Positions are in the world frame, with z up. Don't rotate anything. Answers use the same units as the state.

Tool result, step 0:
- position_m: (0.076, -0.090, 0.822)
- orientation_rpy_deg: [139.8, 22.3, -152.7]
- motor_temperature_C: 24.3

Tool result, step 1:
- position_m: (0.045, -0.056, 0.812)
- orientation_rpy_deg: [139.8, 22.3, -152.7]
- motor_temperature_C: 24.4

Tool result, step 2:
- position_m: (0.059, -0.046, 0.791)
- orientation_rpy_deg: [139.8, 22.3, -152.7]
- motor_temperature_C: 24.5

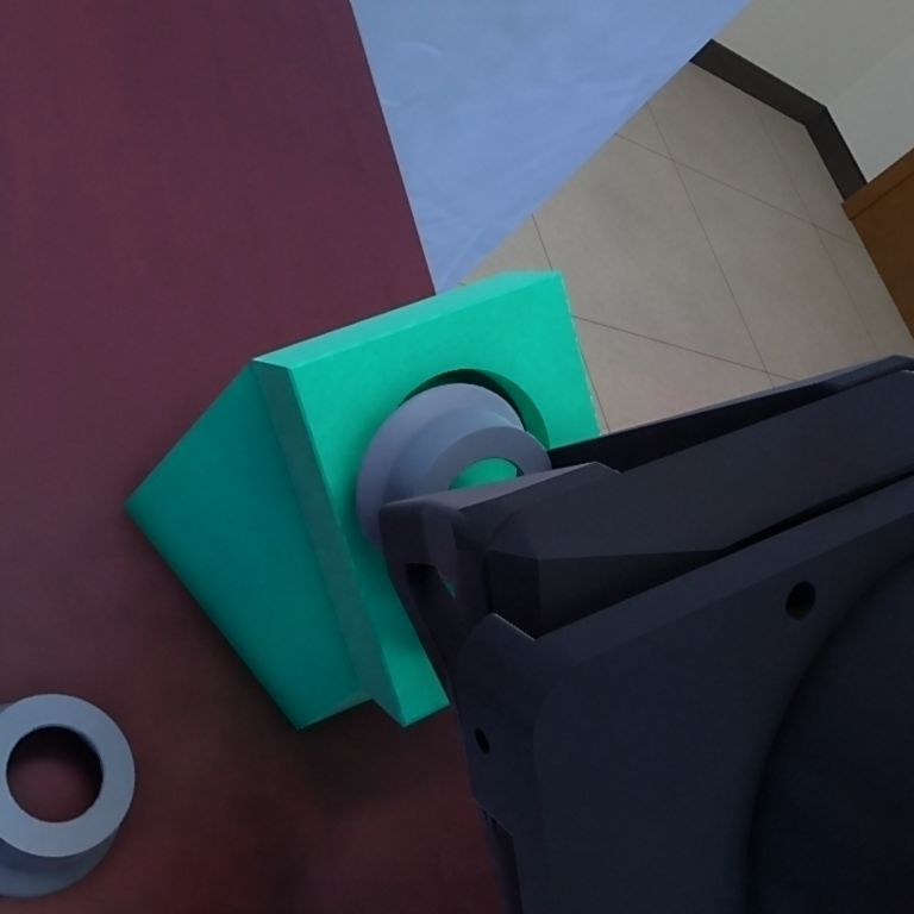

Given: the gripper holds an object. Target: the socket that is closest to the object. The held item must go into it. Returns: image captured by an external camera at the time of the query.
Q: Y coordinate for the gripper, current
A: -0.046 m
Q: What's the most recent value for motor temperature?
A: 24.5 C
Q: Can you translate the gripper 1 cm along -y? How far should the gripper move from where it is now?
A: (0.000, -0.010, 0.000)
